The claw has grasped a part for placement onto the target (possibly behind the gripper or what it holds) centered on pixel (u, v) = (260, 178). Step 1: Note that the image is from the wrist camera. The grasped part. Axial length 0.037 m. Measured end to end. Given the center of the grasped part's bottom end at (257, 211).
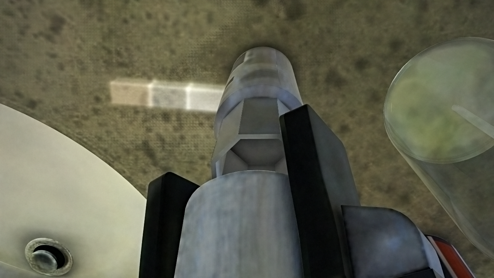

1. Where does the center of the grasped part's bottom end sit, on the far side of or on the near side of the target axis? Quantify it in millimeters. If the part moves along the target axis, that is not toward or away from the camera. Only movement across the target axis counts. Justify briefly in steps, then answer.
Leading end at (257, 211), target at (260, 178)
Gap along the axis ≈ 15.8 mm
Pushed straight on, it lands at (258, 179)
Its miss has a component of 0.5 px to the far side
Scale that way ≈ 3.01 px/mm
Offset = 0.5 / 3.01 = 0.2 mm
So: 0.2 mm to the far side

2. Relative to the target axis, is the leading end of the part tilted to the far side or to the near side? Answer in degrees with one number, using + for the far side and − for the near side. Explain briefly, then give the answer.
Leading end at (257, 211)
10 mm back along its center line: (256, 247)
If it were straight, that would be at (256, 237)
The difference has a component of 12.3 px to the far side
At about 3.52 px/mm, that's 12.3 / 3.52 = 3.5 mm
Its rear end leans asin(3.5 / 10) = 20° that way, so its leading end points to the near side
So: -20

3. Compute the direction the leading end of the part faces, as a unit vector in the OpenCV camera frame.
[0.05, -0.70, 0.71]
